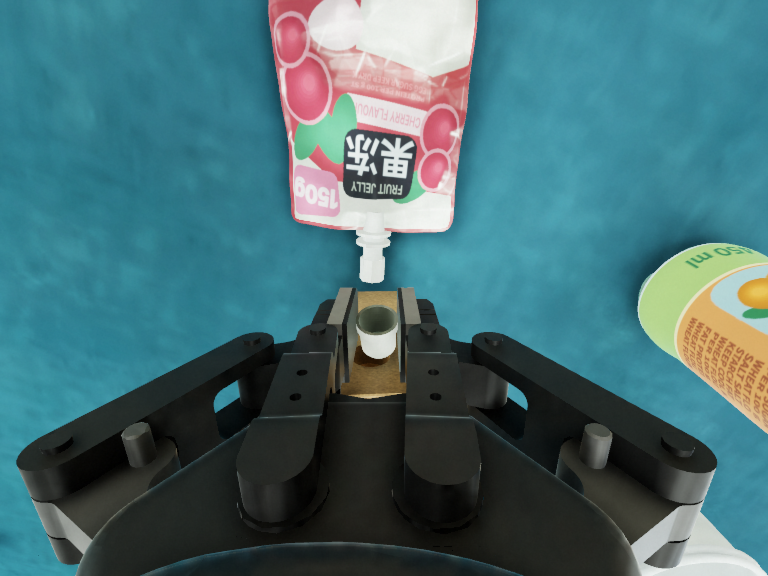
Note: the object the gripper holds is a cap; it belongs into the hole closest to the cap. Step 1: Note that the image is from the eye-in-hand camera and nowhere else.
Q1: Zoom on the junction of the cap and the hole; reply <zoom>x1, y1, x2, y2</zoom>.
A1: <zoom>310, 320, 420, 430</zoom>
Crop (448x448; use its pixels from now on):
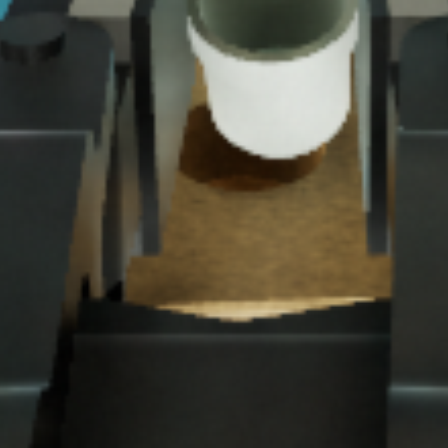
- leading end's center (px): (281, 111)
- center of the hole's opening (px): (245, 142)
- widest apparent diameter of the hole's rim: 162 px
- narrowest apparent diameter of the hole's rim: 93 px
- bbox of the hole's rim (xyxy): [164, 97, 326, 191]
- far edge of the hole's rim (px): (247, 97)
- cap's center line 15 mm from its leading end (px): (274, 10)
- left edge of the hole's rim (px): (162, 140)
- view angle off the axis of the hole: 56.4 degrees
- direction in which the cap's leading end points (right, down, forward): [0.04, 0.75, 0.65]
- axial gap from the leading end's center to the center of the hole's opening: 1.9 mm
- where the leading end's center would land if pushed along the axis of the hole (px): (280, 127)
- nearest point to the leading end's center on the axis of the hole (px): (245, 126)
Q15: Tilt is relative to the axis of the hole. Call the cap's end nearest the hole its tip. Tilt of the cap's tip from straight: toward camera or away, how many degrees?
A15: Away, 17.1°
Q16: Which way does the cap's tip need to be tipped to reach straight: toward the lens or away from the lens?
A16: Toward the lens, by 17.1°.
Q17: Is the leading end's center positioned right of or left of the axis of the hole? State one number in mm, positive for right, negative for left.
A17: +3.6
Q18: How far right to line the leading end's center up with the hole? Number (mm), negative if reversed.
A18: -3.6
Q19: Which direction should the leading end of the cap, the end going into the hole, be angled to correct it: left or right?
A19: left
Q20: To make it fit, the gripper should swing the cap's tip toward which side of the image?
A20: Left
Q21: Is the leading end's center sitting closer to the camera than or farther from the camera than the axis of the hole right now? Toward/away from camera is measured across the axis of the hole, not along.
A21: farther
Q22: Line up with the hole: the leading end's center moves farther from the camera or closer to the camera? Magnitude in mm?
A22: closer, 2.9 mm
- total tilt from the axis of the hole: 17.5 degrees
